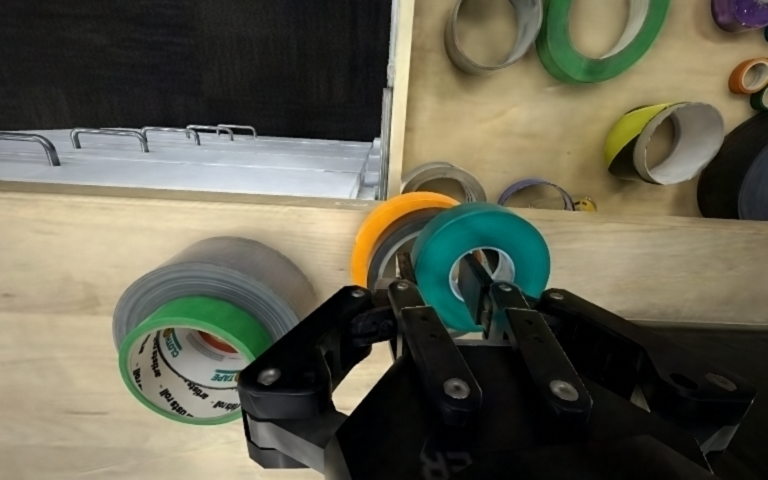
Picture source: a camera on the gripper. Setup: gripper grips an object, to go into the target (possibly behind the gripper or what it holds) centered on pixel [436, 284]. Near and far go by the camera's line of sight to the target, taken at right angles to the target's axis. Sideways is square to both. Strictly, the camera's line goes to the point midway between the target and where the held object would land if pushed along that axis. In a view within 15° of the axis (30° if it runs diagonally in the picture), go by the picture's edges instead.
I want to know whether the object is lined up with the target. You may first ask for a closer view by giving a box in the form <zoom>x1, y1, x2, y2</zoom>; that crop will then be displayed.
<zoom>280, 60, 630, 410</zoom>
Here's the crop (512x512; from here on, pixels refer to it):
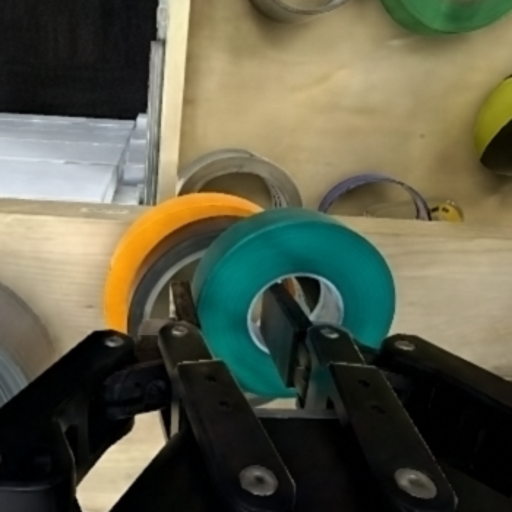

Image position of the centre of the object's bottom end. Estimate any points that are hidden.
(280,294)

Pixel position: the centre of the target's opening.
(229,328)

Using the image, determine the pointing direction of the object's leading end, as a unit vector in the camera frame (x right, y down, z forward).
[-0.01, -0.36, 0.93]

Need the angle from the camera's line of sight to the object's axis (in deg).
30°

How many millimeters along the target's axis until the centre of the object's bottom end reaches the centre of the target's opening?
15.9 mm

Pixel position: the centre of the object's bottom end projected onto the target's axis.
(235,347)

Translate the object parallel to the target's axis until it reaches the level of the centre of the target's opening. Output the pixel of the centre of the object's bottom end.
(270,278)

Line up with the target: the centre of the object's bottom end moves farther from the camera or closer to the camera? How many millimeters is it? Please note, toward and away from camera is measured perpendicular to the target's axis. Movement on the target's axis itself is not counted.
farther, 14.8 mm

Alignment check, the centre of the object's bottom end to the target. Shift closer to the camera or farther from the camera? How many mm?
farther, 14.8 mm

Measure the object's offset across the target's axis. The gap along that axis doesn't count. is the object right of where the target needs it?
yes

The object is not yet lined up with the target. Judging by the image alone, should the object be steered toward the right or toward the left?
Toward the left
